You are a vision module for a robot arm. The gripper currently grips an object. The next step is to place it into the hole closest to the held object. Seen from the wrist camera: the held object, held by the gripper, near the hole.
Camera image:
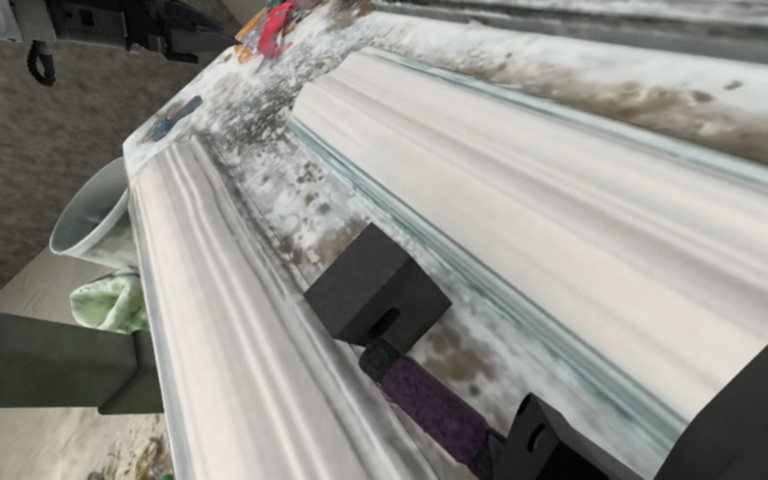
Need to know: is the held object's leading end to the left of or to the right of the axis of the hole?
left
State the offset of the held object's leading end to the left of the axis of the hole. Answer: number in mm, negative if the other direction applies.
14.0
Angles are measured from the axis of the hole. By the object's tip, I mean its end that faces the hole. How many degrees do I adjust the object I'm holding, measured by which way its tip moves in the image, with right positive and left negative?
10°
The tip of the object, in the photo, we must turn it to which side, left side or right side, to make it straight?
right
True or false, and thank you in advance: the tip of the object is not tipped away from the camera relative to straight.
True
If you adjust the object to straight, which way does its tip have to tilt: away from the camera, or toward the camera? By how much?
Away from the camera, 8 degrees
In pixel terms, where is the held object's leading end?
[367, 348]
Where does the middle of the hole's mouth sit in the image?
[384, 323]
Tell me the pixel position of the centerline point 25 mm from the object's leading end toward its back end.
[407, 383]
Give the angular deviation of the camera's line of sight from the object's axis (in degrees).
74°
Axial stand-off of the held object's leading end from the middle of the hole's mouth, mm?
4.7 mm
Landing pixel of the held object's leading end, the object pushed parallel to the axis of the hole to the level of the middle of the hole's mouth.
[362, 341]
